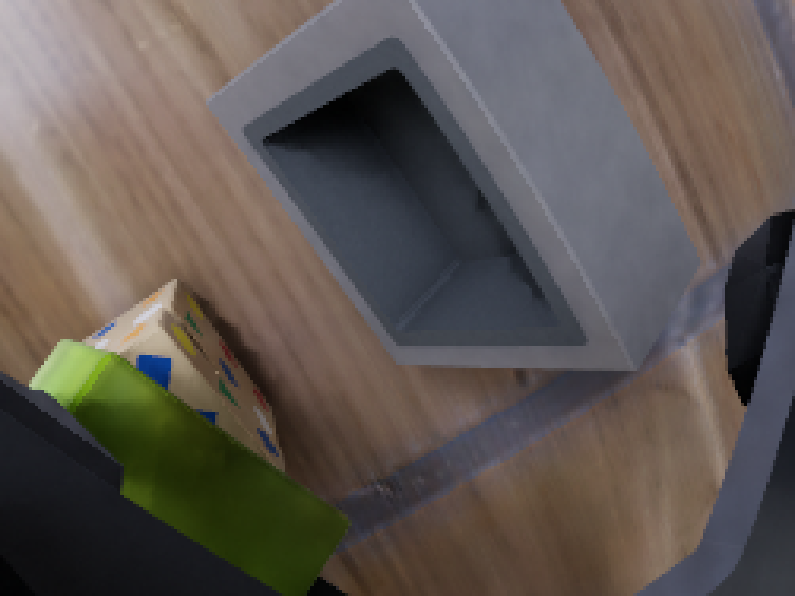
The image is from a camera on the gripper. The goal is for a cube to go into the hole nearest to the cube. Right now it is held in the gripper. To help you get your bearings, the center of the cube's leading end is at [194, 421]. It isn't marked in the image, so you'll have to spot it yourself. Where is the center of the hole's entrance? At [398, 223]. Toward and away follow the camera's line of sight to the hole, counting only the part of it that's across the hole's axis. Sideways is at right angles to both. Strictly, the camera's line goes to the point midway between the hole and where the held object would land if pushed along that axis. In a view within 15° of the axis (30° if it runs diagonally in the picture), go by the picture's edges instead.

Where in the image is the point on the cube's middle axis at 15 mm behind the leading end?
[153, 481]

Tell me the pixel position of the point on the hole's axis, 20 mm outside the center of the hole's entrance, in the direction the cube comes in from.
[339, 281]

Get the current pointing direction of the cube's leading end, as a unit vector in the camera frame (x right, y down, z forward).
[0.55, -0.80, 0.24]

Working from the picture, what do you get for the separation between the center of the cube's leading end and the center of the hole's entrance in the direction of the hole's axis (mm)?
58.2 mm

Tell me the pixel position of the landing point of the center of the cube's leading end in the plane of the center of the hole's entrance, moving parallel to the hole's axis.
[374, 247]

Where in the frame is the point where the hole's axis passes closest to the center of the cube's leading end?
[205, 410]

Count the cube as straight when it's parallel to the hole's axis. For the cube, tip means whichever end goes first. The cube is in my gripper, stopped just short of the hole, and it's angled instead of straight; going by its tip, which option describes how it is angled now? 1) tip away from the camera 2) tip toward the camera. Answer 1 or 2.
2

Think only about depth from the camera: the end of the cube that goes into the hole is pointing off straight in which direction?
Toward the camera

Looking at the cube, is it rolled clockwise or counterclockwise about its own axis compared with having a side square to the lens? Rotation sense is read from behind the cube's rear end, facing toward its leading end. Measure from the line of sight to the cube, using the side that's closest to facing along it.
Clockwise

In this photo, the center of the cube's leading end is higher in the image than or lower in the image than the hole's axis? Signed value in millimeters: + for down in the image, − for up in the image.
0.2

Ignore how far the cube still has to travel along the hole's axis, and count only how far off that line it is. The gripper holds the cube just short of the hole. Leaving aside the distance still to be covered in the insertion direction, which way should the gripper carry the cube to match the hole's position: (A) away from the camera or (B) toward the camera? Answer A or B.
B

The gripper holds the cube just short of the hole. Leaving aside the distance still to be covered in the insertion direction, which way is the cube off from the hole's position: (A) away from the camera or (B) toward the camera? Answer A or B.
A

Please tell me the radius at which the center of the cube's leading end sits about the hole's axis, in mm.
14.9 mm

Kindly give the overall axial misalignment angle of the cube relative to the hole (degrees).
14 deg
